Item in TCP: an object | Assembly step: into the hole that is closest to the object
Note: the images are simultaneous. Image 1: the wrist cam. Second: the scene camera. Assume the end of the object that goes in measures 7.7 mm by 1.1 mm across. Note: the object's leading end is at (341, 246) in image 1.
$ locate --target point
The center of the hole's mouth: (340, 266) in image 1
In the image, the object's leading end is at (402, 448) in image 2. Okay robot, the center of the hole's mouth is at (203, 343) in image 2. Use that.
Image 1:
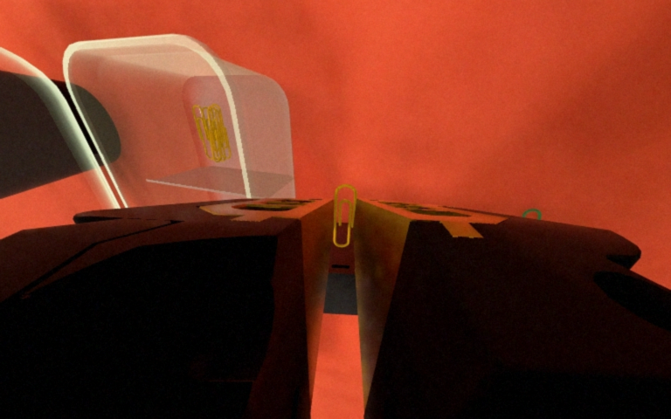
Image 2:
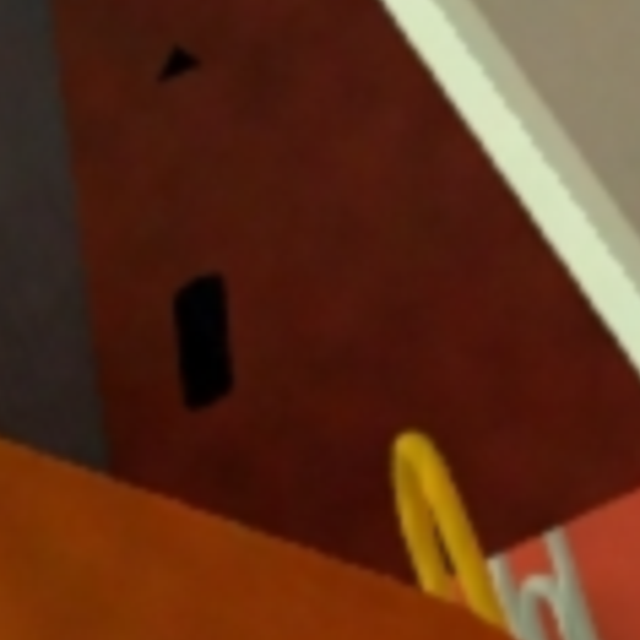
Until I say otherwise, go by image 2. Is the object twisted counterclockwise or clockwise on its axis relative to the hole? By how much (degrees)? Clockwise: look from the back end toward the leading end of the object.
Clockwise, 1°

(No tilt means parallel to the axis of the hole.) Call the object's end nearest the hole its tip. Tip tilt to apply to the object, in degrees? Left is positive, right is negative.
+10°

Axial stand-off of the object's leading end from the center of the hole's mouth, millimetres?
8 mm

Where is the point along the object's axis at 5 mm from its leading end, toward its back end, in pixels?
(443, 550)

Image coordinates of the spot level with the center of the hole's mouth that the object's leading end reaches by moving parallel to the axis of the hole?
(302, 297)

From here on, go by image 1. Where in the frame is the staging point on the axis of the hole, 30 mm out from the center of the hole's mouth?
(342, 211)

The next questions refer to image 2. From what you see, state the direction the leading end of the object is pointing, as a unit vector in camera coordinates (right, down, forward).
[-0.33, -0.79, 0.52]

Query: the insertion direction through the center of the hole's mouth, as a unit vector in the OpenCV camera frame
[-0.49, -0.72, 0.49]

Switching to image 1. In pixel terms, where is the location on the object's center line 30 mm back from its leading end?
(343, 194)

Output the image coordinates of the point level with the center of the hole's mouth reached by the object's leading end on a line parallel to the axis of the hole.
(340, 260)

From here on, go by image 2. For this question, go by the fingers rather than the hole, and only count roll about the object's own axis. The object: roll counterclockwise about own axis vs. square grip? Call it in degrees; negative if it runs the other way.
-2
